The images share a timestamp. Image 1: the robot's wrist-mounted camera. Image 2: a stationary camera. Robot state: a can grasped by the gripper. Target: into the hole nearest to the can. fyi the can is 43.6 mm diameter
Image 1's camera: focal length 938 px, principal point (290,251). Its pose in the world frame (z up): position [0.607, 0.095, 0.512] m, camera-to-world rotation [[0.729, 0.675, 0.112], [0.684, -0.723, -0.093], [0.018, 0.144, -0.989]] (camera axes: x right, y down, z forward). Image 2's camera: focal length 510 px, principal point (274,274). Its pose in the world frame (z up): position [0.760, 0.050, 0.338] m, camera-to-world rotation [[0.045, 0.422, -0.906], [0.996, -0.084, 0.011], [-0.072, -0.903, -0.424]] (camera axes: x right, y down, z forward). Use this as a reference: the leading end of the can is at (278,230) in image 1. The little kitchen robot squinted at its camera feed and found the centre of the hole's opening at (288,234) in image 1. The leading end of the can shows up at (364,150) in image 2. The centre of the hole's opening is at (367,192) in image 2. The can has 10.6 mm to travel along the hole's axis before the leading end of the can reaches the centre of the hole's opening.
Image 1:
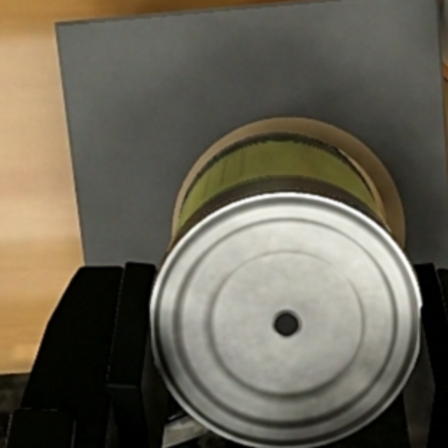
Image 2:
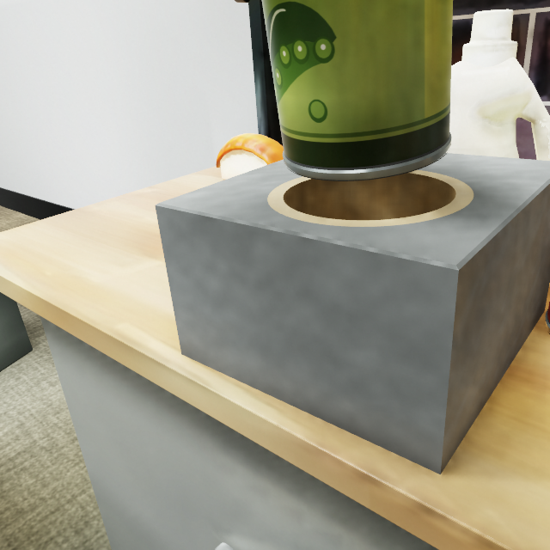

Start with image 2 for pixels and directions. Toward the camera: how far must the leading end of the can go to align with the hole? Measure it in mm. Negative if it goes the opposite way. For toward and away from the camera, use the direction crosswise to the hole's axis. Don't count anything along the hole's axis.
3
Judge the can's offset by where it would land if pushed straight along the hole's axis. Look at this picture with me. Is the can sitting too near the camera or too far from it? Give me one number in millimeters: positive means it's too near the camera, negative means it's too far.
-3 mm
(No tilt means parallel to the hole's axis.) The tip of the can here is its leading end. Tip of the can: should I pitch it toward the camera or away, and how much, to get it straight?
Toward, 6°
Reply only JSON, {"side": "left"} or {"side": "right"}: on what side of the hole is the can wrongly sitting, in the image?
{"side": "left"}
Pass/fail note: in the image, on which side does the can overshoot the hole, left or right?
Left
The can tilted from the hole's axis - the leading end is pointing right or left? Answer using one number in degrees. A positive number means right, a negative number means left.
4
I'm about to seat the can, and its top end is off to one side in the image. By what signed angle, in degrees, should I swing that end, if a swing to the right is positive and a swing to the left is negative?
4°
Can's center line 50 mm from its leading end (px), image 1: (284,304)
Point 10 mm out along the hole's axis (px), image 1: (289,240)
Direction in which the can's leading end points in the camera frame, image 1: [-0.03, -0.27, 0.96]
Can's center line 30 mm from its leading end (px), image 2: (357,26)
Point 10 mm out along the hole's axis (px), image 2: (367,154)
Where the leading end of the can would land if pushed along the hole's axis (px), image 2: (364,188)
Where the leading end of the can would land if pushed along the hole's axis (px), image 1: (278,224)
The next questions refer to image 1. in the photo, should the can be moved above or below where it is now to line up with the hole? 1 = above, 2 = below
2
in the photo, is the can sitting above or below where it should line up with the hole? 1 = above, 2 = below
1
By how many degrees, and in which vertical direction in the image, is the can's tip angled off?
7° up
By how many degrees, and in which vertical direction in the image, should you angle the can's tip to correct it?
7° down
